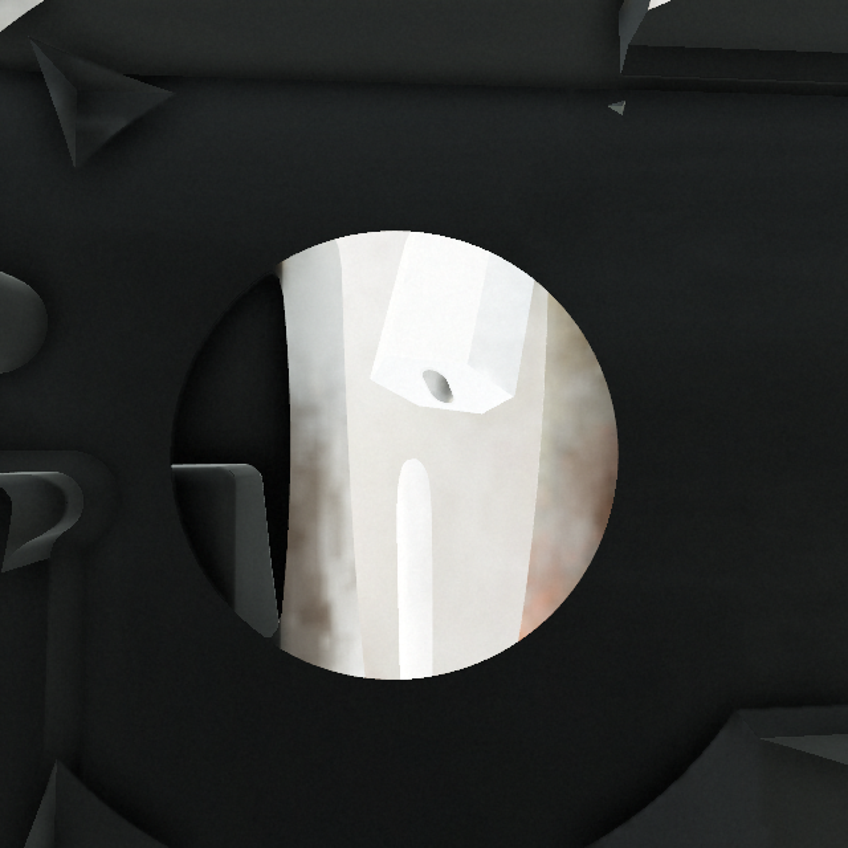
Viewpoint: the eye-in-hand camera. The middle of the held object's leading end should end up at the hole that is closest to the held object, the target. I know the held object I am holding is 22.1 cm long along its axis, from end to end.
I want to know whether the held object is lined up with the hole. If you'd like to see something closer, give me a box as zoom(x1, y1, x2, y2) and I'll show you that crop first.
zoom(180, 270, 600, 690)
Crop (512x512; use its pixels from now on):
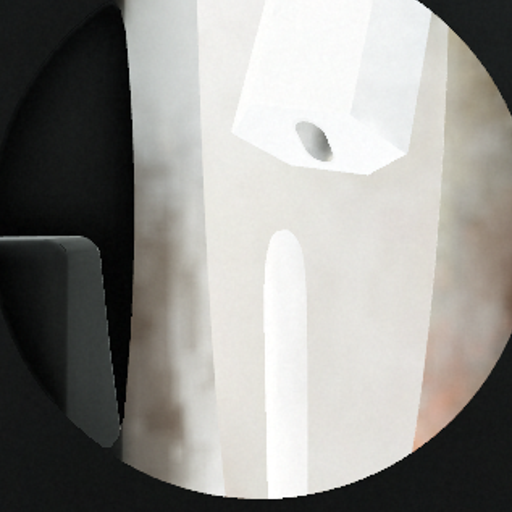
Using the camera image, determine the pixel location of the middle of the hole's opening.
[315, 143]
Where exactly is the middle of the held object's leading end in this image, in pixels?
[286, 231]
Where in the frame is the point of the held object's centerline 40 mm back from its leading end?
[288, 449]
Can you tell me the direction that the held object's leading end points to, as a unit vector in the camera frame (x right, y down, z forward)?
[-0.02, -0.96, 0.27]
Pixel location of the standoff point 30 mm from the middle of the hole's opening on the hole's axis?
[284, 285]
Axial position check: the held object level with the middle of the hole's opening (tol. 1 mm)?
No
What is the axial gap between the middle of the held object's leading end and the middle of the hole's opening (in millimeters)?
19.4 mm
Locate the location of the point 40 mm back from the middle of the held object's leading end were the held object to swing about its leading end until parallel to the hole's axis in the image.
[238, 444]
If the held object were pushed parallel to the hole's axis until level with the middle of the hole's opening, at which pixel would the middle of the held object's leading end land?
[305, 141]
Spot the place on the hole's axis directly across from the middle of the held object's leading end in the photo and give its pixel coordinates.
[296, 233]
